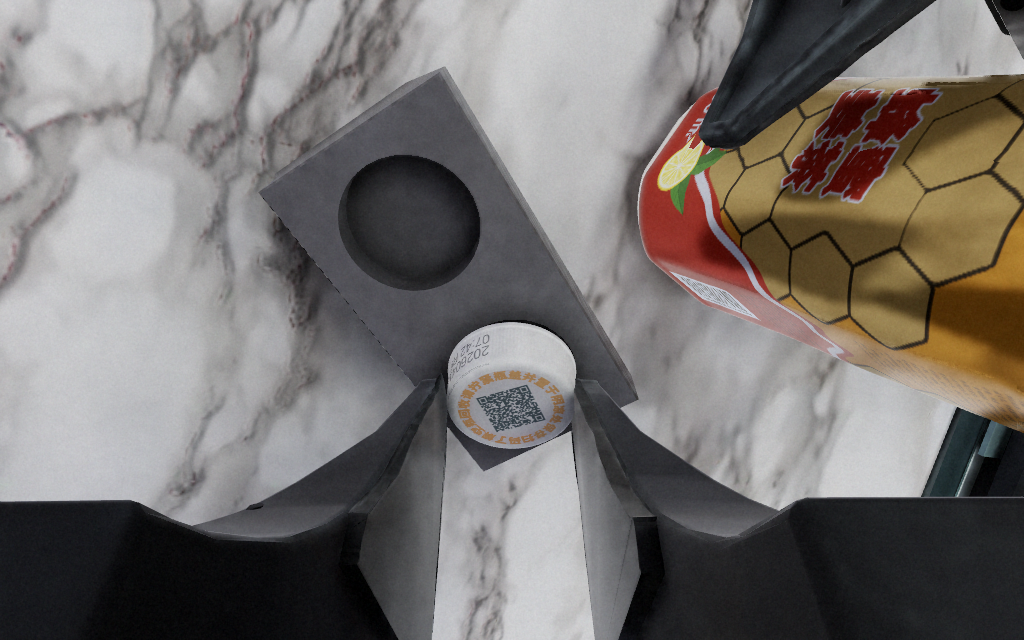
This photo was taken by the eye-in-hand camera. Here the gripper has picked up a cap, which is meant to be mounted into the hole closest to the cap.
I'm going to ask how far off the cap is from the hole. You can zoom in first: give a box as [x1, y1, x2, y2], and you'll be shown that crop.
[330, 230, 600, 500]
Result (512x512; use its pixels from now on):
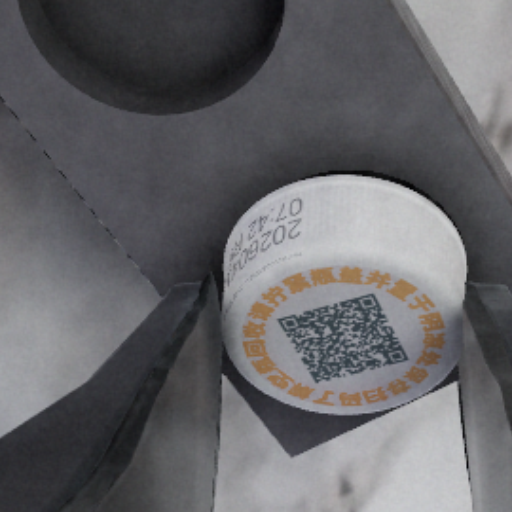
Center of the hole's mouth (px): (349, 274)
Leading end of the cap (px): (345, 266)
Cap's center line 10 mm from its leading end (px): (344, 324)
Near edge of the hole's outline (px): (349, 169)
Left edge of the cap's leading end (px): (224, 266)
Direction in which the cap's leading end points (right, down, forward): [0.01, -0.63, 0.78]
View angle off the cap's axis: 44°
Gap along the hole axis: 4 mm
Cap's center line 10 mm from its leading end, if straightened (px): (345, 311)
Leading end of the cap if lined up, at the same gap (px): (349, 293)
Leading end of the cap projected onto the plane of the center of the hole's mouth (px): (345, 248)

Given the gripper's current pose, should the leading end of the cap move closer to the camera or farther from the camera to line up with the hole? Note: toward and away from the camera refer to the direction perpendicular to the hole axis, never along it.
Farther

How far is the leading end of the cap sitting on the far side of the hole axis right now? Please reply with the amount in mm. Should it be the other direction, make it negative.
-4

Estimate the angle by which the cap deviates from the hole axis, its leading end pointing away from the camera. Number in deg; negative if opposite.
-11

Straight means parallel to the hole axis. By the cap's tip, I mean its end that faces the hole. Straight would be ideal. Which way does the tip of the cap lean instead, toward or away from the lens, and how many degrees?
Toward the lens, 11°
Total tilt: 11°
